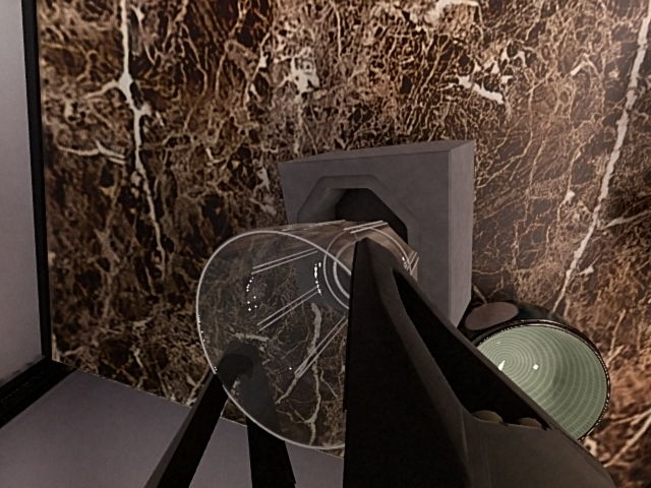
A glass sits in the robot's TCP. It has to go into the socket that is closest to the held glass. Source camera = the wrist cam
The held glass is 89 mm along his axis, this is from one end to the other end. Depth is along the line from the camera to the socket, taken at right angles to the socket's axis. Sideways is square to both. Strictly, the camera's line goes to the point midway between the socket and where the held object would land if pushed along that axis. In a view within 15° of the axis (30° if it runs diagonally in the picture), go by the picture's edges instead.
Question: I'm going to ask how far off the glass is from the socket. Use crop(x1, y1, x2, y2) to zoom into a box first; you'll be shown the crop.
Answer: crop(220, 110, 520, 410)
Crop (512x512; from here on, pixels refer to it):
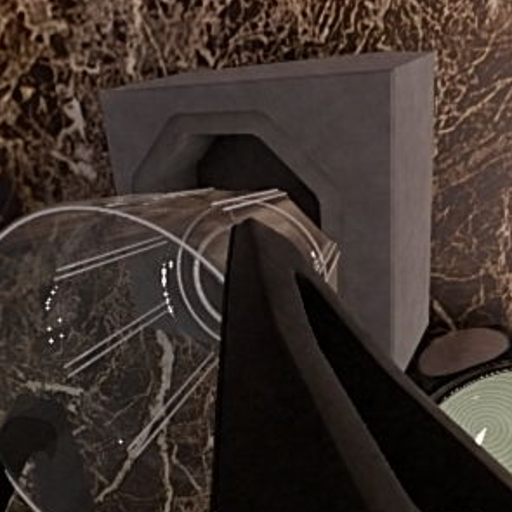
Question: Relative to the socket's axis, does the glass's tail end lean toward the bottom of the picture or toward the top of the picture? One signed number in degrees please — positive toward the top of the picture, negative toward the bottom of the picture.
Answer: 1
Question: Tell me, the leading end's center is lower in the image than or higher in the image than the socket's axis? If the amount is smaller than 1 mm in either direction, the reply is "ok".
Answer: Lower
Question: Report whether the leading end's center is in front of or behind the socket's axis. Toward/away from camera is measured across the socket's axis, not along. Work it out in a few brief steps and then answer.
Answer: Leading end at (248, 277), socket at (227, 231)
Gap along the axis ≈ 8.4 mm
Pushed straight in, it lands at (259, 268)
Its miss has a component of 3.1 px toward the viewer
Scale that way ≈ 2.17 px/mm
Offset = 3.1 / 2.17 = 1.4 mm
So: In front
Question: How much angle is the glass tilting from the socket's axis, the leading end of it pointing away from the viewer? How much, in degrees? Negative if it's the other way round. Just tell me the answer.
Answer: 12
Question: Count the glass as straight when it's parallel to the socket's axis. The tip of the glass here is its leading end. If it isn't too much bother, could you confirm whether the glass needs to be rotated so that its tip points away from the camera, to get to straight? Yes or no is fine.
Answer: No
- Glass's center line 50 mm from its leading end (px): (184, 330)
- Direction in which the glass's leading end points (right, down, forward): [0.45, -0.21, 0.87]
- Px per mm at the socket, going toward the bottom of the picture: 2.7
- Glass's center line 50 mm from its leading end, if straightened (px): (162, 348)
